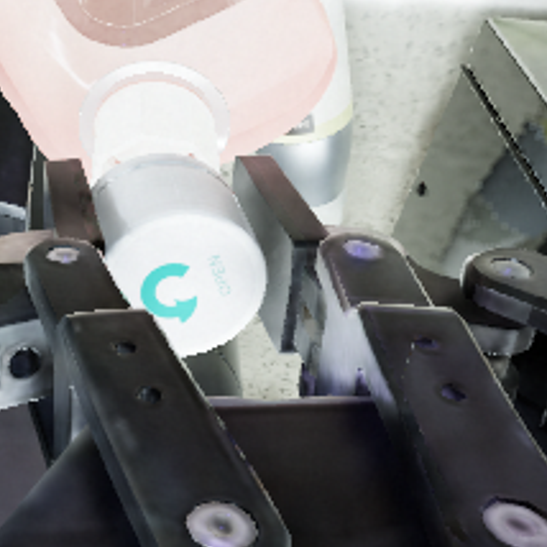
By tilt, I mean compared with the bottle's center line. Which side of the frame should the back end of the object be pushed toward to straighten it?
Left
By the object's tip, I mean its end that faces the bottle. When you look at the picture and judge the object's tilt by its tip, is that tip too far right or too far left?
The tip is too far left.
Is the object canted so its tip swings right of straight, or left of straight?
Left
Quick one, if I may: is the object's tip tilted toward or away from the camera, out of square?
Away
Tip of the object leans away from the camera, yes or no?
Yes
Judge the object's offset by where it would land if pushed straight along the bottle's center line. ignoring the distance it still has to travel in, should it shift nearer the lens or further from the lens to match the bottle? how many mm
nearer the lens, 3.6 mm
